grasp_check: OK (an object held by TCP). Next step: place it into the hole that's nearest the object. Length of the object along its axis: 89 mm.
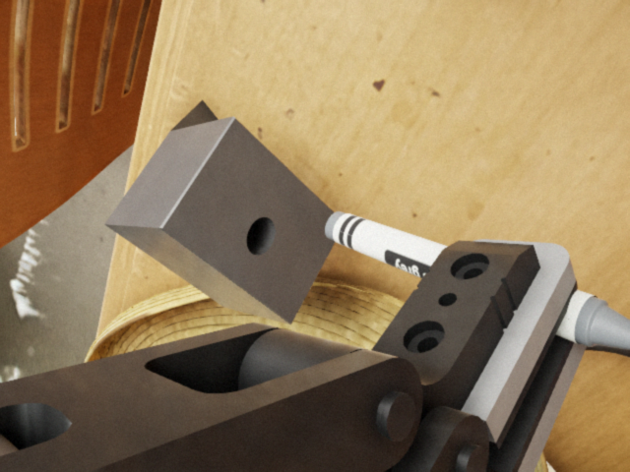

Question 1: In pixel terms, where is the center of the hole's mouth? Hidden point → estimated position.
[261, 236]
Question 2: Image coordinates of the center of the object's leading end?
[333, 224]
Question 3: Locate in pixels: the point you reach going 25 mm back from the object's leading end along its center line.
[390, 245]
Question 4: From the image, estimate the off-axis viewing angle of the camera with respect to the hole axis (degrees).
33.8°
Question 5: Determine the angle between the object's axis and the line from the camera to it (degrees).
36.0°
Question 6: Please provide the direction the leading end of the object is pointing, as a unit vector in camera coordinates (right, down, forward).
[-0.53, -0.22, 0.82]
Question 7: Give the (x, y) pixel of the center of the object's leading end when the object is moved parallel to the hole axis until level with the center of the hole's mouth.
[276, 222]
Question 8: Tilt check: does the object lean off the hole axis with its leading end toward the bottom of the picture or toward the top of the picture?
Up
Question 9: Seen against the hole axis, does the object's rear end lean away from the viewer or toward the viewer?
Toward
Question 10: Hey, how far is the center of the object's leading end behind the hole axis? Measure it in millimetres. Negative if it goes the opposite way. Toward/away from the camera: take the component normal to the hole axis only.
5.4
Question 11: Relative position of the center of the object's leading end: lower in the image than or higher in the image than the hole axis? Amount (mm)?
Higher, 4.5 mm
